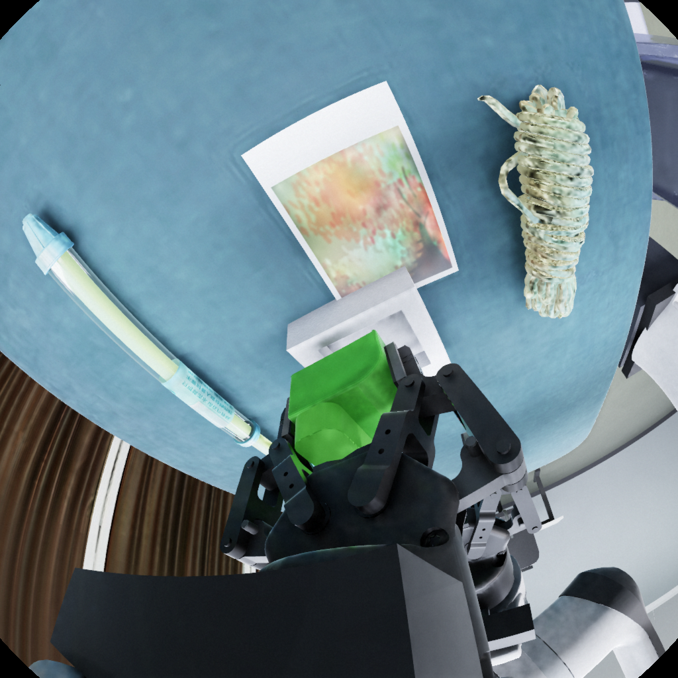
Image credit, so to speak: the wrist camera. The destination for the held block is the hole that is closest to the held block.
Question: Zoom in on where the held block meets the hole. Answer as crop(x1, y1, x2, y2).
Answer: crop(220, 210, 520, 510)
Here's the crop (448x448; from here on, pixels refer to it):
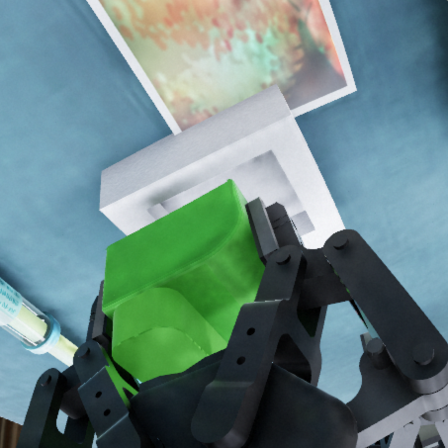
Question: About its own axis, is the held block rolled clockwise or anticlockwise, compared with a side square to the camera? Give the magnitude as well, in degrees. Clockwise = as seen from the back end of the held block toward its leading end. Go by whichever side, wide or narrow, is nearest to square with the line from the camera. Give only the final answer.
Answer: Anticlockwise, 23 degrees
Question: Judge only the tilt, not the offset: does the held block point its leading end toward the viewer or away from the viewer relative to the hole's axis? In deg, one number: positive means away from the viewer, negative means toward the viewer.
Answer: 11
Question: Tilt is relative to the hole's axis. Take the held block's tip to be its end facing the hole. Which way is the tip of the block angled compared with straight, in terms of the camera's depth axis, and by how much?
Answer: Away from the camera, 11°
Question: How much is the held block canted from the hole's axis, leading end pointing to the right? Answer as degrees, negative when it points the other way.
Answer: -1
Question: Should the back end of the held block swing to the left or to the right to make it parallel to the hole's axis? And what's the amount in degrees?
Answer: Left, 1 degree
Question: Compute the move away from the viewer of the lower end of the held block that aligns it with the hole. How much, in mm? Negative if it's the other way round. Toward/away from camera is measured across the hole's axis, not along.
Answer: 9
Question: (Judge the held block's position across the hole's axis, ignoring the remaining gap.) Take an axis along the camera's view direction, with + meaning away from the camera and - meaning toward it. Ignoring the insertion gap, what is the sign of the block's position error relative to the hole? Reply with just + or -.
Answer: -
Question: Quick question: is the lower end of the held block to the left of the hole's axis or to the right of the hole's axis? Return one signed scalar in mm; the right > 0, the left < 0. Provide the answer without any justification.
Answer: -19
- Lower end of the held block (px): [203, 260]
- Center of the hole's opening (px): [236, 220]
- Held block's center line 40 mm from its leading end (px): [214, 327]
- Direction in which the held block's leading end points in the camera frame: [-0.06, -0.53, 0.84]
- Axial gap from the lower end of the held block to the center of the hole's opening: 28 mm
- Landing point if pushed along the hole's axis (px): [196, 216]
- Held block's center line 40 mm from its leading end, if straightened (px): [215, 339]
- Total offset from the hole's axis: 21 mm
